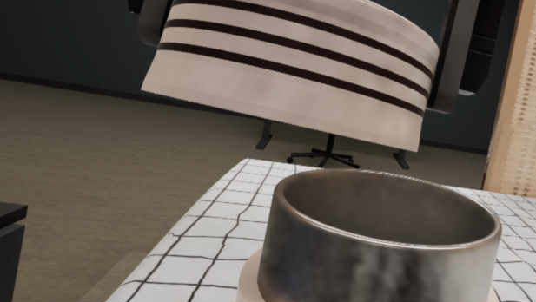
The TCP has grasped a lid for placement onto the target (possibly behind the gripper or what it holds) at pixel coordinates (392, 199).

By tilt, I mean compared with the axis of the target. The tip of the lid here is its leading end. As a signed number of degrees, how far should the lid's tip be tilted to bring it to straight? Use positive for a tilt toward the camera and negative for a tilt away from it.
-9.3°
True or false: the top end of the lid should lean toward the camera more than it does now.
True
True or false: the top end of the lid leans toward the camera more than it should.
False
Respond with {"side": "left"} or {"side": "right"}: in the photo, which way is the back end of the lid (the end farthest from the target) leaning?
{"side": "right"}
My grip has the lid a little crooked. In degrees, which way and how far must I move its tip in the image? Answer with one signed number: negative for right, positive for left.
-3.2°
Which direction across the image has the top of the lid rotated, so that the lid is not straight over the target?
Right
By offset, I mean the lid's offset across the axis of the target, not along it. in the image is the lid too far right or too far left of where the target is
too far left
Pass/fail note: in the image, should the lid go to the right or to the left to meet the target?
To the right
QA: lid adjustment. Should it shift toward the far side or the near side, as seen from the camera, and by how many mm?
Near side, 6.4 mm
